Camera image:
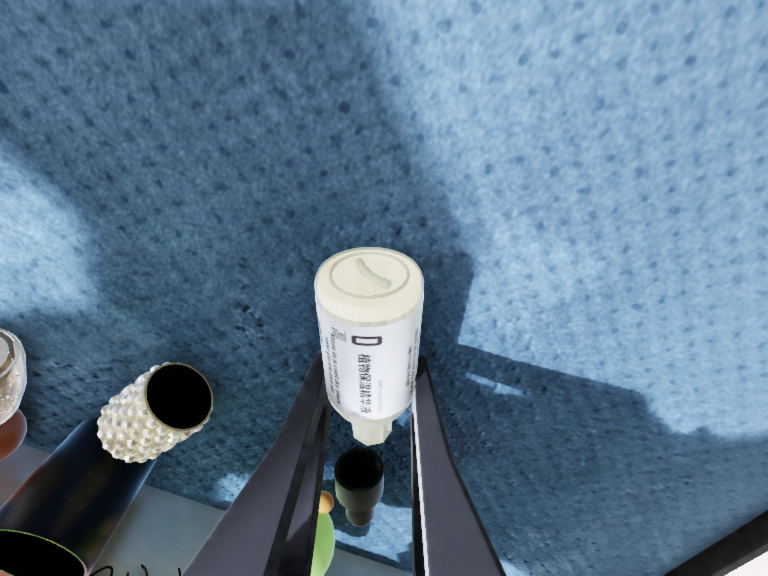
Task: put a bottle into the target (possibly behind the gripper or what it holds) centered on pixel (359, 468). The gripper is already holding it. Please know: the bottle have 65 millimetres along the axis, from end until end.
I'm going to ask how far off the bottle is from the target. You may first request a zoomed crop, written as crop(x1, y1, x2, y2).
crop(300, 270, 520, 490)
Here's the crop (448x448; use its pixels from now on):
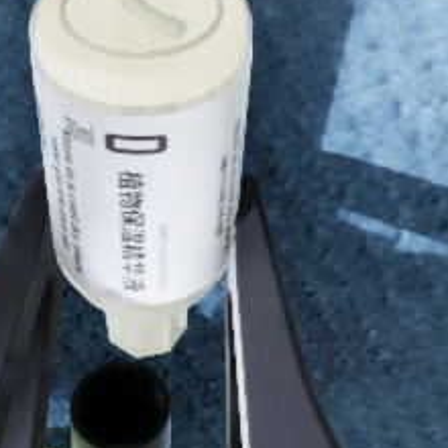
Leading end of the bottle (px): [145, 320]
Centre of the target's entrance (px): [120, 404]
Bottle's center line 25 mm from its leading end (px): [144, 222]
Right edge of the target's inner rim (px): [163, 402]
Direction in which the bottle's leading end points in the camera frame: [-0.01, 0.80, 0.60]
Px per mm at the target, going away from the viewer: 5.0
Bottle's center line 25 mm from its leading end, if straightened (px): [145, 207]
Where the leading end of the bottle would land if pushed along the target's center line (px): [145, 396]
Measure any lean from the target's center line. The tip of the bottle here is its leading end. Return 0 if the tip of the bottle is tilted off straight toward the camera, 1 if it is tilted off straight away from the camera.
1
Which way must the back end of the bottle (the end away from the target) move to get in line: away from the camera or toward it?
Away from the camera
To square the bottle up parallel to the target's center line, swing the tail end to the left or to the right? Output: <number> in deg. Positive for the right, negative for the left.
0.6
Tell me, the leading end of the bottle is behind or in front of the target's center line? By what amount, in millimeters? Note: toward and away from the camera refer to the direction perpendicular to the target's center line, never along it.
Behind, 1.5 mm
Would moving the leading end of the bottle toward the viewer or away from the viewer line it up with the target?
Toward
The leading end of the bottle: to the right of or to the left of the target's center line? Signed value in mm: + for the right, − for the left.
4.6
